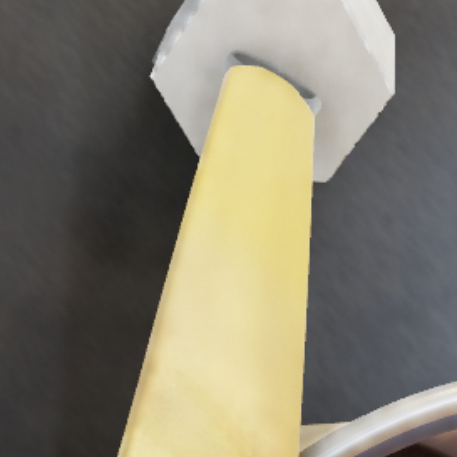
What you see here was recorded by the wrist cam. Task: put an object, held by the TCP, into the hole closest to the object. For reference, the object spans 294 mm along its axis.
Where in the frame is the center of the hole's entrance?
(271, 86)
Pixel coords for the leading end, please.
(270, 87)
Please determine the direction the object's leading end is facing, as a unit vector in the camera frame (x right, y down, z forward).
[0.06, -0.37, 0.93]
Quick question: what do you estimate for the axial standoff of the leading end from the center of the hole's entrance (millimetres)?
4.2 mm
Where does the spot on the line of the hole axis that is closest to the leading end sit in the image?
(269, 95)
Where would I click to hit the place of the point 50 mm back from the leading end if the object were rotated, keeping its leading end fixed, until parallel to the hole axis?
(246, 215)
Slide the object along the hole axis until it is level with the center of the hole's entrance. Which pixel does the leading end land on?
(272, 78)
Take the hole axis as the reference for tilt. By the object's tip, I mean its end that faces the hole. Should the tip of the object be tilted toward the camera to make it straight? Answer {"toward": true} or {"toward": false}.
{"toward": true}
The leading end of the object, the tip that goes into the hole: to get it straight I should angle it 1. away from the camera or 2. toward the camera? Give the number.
2
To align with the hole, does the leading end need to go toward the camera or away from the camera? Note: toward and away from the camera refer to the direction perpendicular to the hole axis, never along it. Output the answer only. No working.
Away
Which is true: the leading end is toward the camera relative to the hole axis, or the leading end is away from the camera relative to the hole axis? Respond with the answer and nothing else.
Toward
